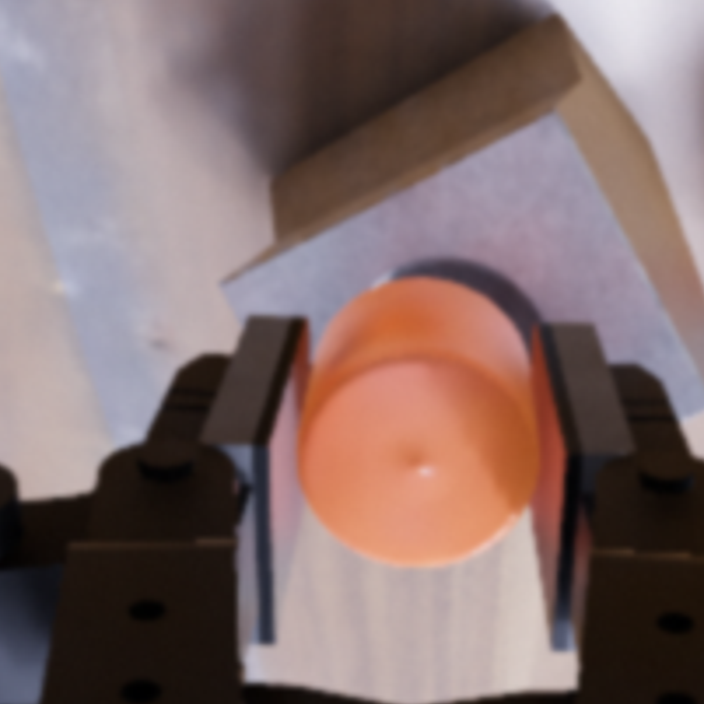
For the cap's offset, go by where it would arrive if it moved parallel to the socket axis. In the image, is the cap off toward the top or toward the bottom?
Top
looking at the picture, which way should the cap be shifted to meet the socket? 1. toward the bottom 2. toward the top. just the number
1
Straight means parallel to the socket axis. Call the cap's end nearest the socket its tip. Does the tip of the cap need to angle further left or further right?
Further right
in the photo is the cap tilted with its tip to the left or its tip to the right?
left
